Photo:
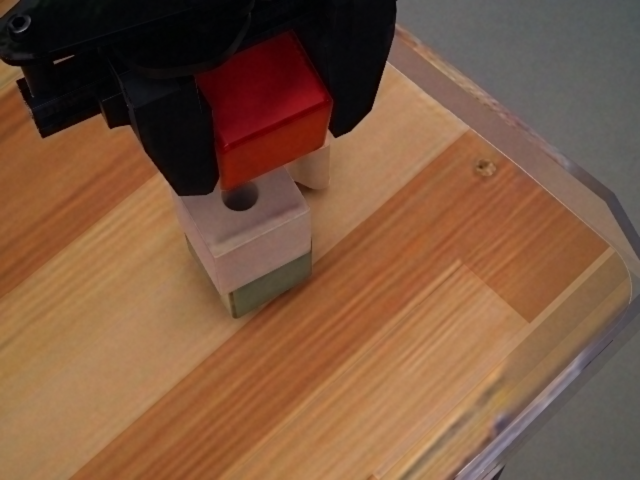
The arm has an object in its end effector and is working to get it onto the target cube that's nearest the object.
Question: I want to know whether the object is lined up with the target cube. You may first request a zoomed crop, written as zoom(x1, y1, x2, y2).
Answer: zoom(20, 0, 400, 380)
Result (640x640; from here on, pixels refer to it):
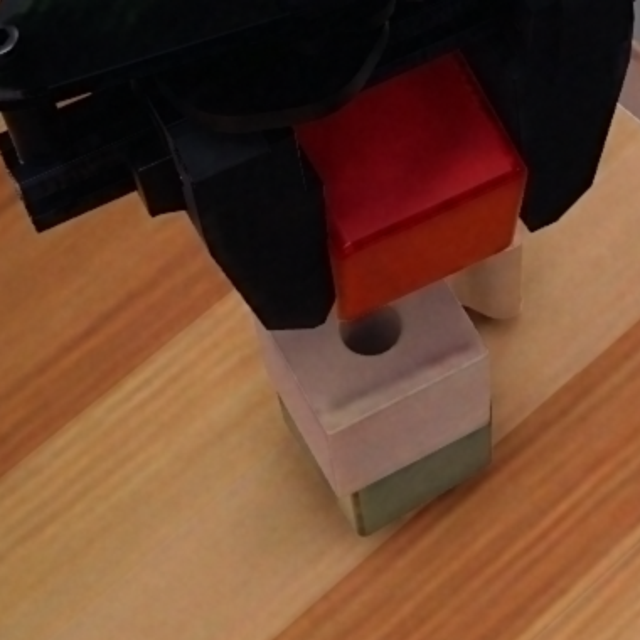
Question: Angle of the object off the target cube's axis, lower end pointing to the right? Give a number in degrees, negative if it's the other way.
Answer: -3.5
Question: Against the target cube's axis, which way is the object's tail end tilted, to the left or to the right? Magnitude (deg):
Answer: right, 3.5°
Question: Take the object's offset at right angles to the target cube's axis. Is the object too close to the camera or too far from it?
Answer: Too far
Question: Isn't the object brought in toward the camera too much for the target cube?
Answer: No
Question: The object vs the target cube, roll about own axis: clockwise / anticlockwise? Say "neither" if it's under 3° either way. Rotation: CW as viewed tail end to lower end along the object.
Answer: neither
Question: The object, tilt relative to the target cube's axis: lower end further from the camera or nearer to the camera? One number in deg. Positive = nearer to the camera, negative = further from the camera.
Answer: -8.1
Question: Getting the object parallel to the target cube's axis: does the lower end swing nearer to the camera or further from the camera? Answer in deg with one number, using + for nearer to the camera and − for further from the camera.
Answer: 8.1
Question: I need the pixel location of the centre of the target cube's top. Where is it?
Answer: (367, 322)
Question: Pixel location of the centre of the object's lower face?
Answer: (382, 202)
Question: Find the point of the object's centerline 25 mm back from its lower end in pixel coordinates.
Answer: (386, 133)
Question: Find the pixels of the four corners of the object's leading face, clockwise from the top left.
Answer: (250, 158), (422, 82), (514, 247), (340, 328)
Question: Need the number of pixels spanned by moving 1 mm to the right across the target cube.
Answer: 6.1
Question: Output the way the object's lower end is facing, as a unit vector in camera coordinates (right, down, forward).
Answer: [-0.08, 0.30, 0.95]
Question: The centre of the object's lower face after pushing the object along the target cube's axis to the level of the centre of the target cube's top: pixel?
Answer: (394, 306)
